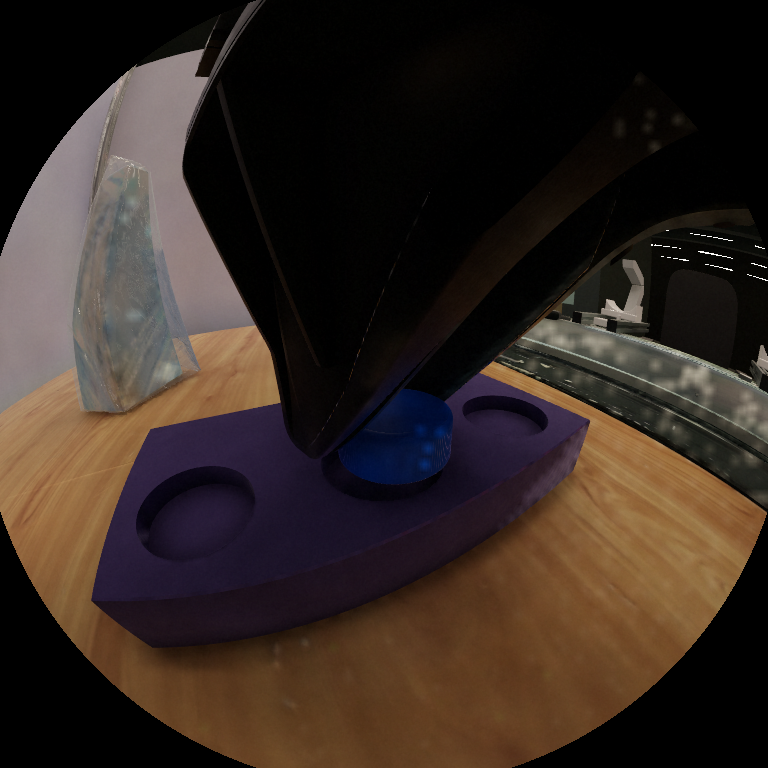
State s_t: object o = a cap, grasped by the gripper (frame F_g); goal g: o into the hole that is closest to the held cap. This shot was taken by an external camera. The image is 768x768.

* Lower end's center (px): x=394, y=447
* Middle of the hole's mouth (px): x=382, y=457
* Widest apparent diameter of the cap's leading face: 112 px
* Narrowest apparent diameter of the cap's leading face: 63 px
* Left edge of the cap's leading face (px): x=339, y=447
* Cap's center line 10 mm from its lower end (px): x=394, y=415
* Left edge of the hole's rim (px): x=322, y=456
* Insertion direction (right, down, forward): [0.01, 0.93, 0.36]
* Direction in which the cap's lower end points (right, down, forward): [0.02, 0.93, 0.36]
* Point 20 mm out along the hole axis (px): x=381, y=395
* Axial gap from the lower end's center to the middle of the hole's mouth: 5.9 mm
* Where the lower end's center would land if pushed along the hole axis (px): x=394, y=465
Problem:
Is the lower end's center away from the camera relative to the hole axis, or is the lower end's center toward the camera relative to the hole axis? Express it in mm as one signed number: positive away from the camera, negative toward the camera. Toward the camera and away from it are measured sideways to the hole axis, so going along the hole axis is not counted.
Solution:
-3.5
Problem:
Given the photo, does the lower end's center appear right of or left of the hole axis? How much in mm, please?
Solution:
Right, 3.4 mm
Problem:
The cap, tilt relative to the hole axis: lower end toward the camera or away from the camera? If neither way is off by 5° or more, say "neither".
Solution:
neither
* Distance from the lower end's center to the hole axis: 4.9 mm
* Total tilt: 1°
